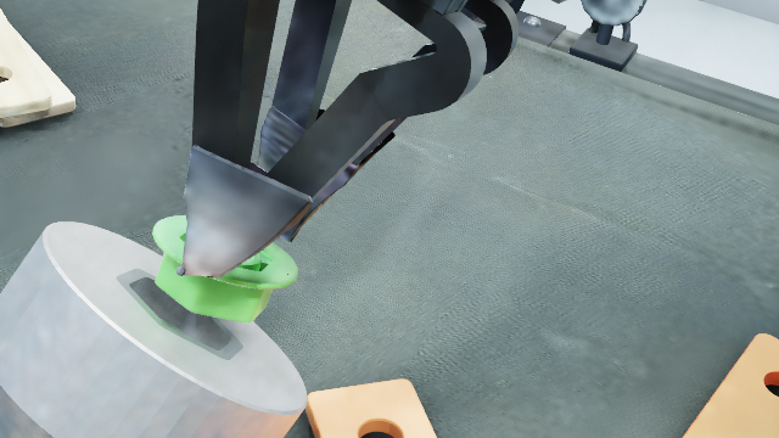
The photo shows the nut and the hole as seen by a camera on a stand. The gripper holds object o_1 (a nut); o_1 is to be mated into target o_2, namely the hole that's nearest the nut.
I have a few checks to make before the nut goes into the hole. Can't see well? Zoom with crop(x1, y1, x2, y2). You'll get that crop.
crop(80, 200, 300, 420)
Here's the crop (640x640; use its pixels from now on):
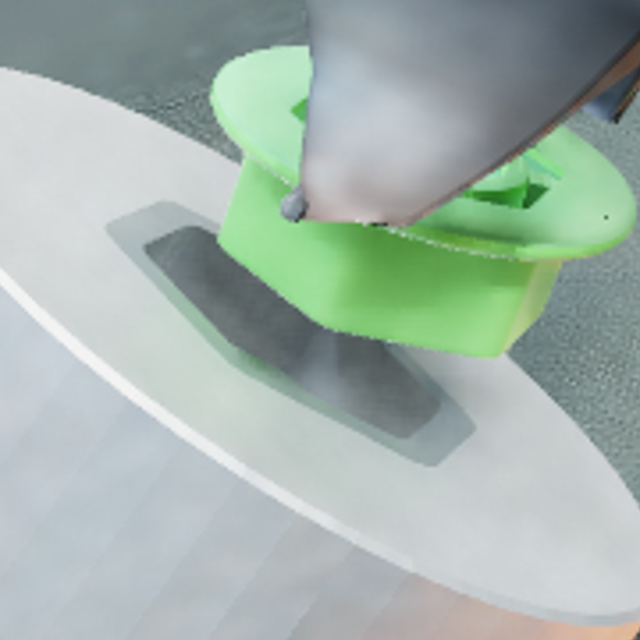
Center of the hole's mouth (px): (295, 329)
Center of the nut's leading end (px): (382, 278)
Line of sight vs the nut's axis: 68°
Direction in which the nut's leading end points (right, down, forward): [-0.35, 0.90, 0.27]
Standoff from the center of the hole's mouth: 6 mm
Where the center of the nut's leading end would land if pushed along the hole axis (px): (340, 336)
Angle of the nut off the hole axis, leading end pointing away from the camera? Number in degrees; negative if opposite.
8
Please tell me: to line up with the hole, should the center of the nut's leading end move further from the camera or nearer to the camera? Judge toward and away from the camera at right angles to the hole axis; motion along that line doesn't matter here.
Nearer
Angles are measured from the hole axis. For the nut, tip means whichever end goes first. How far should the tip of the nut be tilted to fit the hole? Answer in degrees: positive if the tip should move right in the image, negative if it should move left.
-15°
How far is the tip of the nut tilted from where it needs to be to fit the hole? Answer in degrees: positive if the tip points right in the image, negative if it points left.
+15°
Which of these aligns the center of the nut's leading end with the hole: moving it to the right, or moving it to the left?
Left
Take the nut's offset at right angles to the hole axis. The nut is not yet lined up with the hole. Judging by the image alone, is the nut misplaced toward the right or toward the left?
Toward the right
